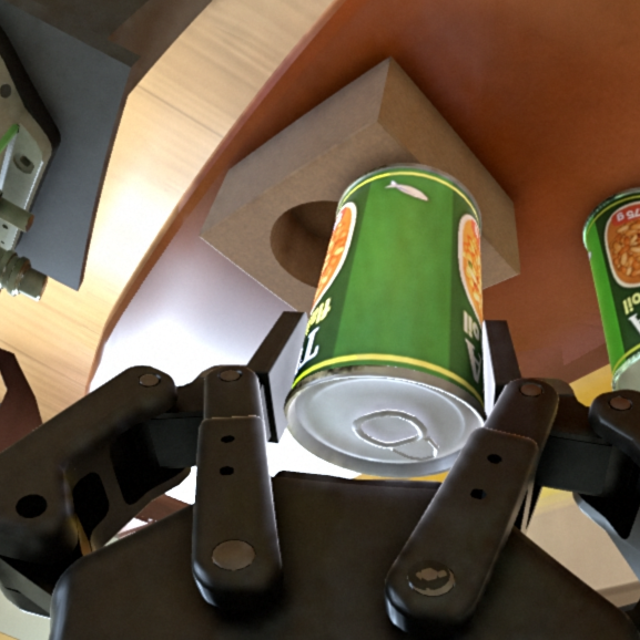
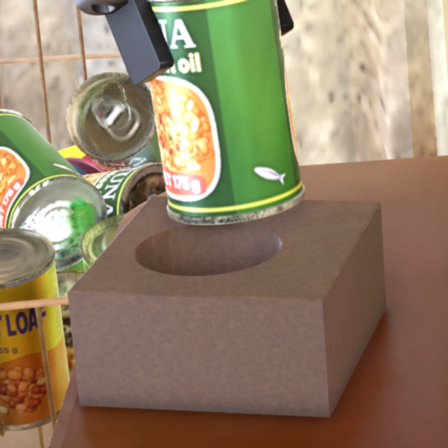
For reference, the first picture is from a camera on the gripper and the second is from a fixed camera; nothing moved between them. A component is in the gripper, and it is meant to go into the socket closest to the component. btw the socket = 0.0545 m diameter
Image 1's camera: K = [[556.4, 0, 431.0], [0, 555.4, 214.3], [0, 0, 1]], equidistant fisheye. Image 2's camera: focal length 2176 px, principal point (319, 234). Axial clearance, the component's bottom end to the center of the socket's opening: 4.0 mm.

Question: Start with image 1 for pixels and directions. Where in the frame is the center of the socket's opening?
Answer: (335, 251)
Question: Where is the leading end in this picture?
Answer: (408, 223)
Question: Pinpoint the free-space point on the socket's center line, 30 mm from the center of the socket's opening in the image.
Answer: (323, 310)
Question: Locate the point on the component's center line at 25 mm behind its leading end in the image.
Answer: (403, 269)
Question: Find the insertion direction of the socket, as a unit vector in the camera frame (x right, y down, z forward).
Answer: [0.03, -0.68, 0.73]
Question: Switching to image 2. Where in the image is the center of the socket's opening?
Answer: (207, 248)
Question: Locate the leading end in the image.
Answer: (236, 203)
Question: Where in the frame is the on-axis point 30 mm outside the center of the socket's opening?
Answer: (201, 171)
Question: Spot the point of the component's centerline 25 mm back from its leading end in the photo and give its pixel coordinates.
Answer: (227, 141)
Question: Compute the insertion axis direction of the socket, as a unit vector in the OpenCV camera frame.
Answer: [0.06, 0.93, 0.35]
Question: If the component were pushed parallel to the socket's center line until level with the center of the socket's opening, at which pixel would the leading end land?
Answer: (237, 213)
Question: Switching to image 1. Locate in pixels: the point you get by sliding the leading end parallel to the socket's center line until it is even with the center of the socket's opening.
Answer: (409, 216)
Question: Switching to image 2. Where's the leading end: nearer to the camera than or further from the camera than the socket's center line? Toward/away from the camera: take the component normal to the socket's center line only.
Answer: Further
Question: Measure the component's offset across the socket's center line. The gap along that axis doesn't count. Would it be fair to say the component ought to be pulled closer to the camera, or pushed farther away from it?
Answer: pulled
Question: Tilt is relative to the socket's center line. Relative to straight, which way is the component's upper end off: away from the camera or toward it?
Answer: Its upper end is off away from the camera.
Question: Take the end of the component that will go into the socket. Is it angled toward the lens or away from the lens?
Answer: Toward the lens
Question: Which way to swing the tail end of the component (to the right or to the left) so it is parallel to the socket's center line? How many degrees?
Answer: 4° right
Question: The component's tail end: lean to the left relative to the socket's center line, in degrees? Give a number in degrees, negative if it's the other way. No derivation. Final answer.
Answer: 4
